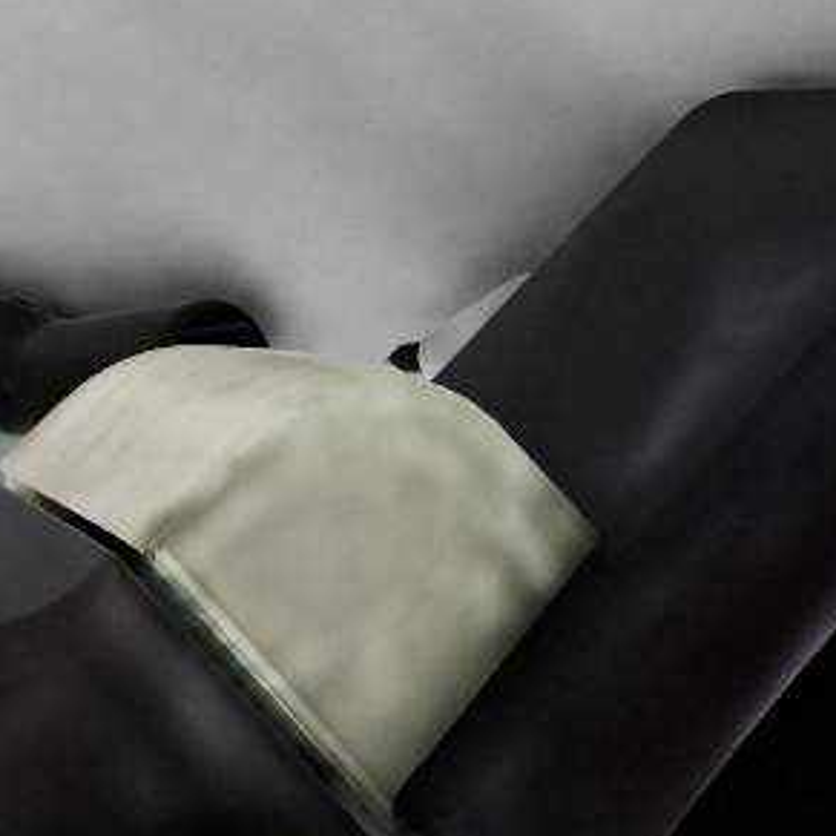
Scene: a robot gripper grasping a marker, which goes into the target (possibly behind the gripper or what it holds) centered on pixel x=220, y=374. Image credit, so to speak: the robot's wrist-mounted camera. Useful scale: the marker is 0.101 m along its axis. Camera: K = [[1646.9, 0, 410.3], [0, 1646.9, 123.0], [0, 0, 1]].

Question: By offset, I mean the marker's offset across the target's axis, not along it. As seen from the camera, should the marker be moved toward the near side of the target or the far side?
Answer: near
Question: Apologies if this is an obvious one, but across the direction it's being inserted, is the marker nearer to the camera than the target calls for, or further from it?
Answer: further
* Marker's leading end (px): x=385, y=359
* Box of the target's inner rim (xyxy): [169, 310, 268, 439]
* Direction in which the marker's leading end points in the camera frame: [-0.63, 0.15, 0.76]
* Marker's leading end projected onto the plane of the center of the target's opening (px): x=258, y=372
